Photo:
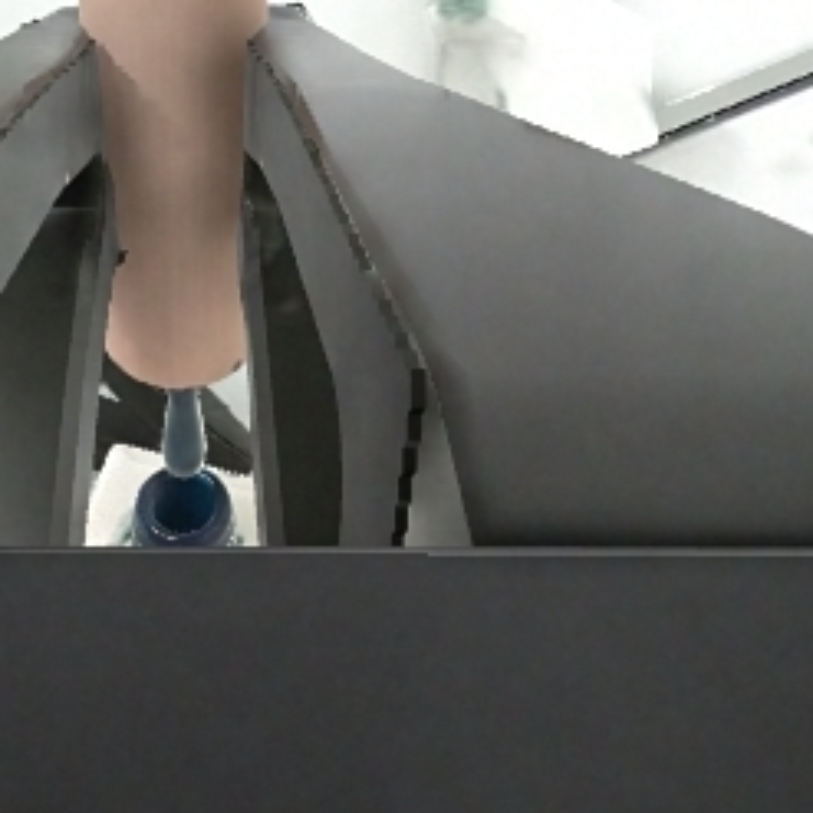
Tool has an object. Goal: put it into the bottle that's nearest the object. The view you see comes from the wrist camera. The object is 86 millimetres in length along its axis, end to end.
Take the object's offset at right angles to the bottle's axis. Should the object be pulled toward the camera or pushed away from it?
pushed

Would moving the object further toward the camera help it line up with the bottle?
No

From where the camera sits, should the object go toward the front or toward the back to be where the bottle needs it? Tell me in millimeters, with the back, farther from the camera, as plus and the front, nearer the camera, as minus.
+1.7 mm
